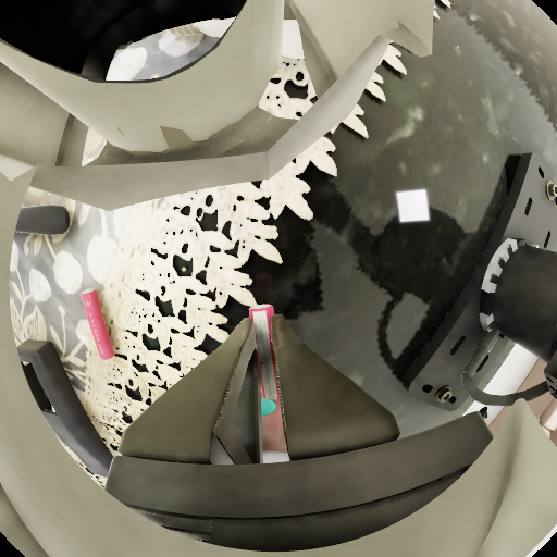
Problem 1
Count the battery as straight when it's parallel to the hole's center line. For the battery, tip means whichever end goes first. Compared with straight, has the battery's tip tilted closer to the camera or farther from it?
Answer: Closer to the camera.

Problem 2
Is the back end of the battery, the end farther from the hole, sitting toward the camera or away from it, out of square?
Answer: Away from it

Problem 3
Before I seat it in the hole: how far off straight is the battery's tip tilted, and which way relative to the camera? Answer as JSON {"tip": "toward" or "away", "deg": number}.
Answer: {"tip": "toward", "deg": 10.0}

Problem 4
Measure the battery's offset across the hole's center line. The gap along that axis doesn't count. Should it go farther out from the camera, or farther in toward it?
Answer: Farther in toward the camera, 3.8 mm.

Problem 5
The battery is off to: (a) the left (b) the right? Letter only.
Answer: b

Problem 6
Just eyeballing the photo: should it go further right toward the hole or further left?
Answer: It should go further left.

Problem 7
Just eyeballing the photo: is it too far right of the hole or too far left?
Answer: It's too far right.
